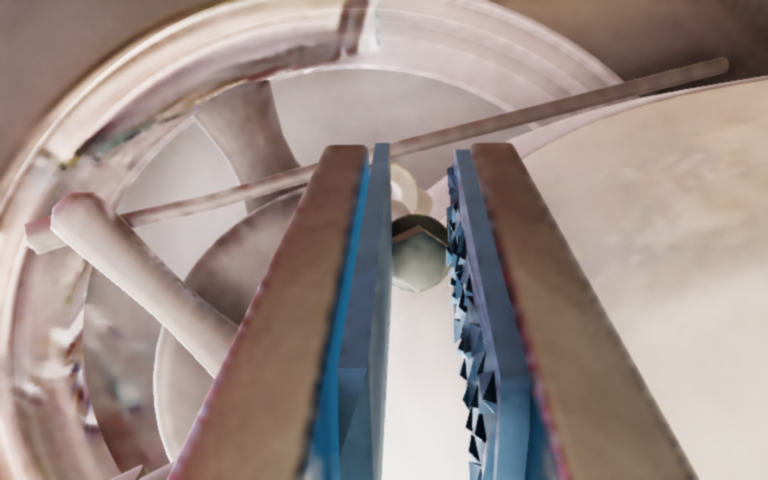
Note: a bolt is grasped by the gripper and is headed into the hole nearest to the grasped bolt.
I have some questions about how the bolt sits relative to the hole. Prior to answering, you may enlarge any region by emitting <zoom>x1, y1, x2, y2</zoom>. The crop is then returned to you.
<zoom>340, 150, 450, 260</zoom>
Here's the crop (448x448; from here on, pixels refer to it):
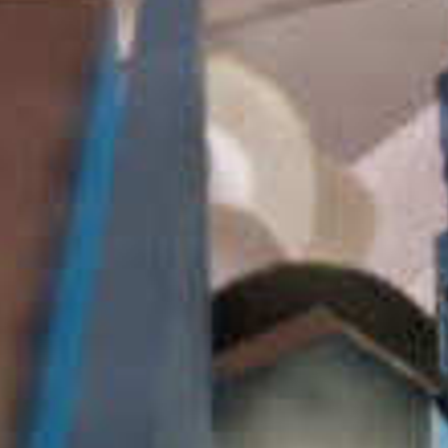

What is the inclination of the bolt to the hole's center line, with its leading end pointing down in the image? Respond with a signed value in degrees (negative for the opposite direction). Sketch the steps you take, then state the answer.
Leading end at (218, 261)
30 mm back along its center line: (291, 394)
If it were straight, that would be at (269, 336)
The difference has a component of 58.3 px down in the image
At about 25.48 px/mm, that's 58.3 / 25.48 = 2.3 mm
Its rear end leans asin(2.3 / 30) = 4° that way, so its leading end points up in the image
Final answer: -4

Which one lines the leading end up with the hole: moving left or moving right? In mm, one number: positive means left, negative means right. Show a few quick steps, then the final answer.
Leading end at (218, 261), hole at (183, 187)
Gap along the axis ≈ 11.1 mm
Pushed straight in, it lands at (204, 240)
Its miss has a component of 21.2 px right
Scale that way ≈ 18.64 px/mm
Offset = 21.2 / 18.64 = 1.1 mm
Final answer: 1.1

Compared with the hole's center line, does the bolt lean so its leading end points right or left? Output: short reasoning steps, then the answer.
Leading end at (218, 261)
30 mm back along its center line: (291, 394)
If it were straight, that would be at (269, 336)
The difference has a component of 22.4 px right
At about 25.64 px/mm, that's 22.4 / 25.64 = 0.9 mm
Its rear end leans asin(0.9 / 30) = 2° that way, so its leading end points left
Final answer: Left

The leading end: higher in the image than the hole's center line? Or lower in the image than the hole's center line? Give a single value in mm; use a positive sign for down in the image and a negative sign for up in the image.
2.8
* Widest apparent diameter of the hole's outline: 122 px
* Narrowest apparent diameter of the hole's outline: 120 px
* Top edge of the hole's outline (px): (183, 126)
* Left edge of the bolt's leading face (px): (157, 261)
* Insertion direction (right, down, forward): [-0.05, -0.14, 0.99]
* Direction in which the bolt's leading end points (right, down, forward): [-0.08, -0.21, 0.97]
